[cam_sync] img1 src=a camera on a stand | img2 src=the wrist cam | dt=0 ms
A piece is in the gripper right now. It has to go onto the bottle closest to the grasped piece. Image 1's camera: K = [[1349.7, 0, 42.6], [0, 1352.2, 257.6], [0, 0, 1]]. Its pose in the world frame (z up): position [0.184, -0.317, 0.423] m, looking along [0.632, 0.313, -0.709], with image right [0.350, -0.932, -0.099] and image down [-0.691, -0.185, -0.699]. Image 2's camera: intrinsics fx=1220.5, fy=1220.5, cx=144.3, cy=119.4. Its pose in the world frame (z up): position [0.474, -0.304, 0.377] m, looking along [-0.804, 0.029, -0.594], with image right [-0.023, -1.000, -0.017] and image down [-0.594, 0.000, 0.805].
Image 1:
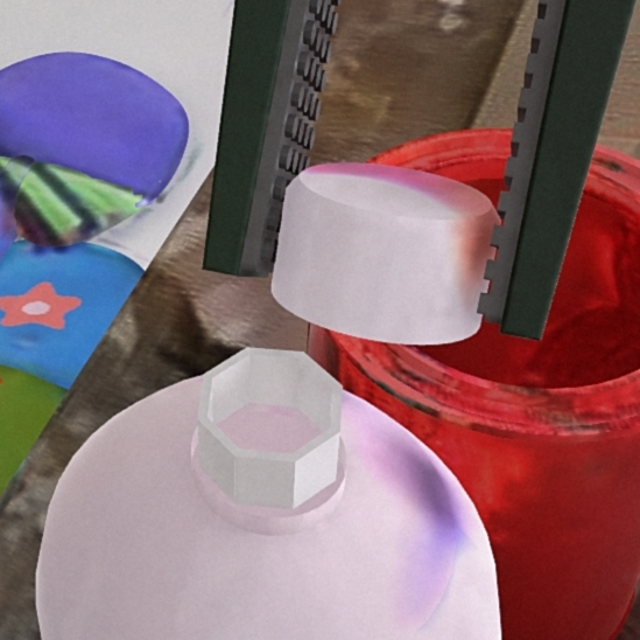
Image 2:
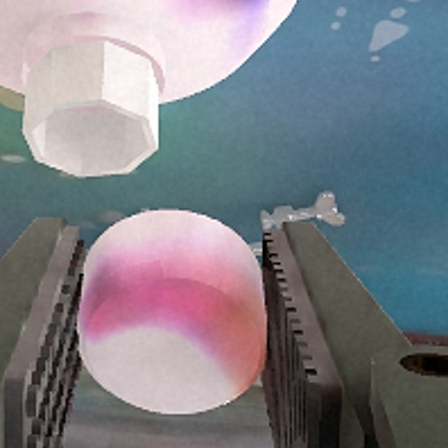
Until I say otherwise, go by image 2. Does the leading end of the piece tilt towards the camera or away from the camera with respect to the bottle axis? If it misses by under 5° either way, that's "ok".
Away

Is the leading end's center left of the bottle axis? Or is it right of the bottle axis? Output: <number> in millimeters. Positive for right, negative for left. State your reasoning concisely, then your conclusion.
Leading end at [172, 285], bottle at [90, 140]
Gap along the axis ≈ 26.7 mm
Pushed straight on, it lands at [173, 142]
Its miss has a component of 82.9 px right
Scale that way ≈ 6.06 px/mm
Offset = 82.9 / 6.06 = 13.7 mm
Answer: 13.7
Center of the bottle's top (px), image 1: [270, 402]
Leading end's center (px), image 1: [373, 303]
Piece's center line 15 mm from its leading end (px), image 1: [391, 195]
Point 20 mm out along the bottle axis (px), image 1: [272, 313]
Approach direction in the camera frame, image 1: [0.10, 0.70, 0.71]
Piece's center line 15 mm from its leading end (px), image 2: [172, 344]
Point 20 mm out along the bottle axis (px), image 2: [84, 244]
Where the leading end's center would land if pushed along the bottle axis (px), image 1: [360, 425]

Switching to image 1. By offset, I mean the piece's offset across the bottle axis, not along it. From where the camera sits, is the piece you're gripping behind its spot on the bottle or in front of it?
In front

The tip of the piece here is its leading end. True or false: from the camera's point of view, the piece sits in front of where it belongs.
True

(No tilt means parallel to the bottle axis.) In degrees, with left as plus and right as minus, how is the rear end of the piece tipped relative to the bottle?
-4°

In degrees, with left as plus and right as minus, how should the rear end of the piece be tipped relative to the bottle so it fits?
+4°

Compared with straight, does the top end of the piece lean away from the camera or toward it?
away

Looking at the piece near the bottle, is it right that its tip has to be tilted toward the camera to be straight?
No
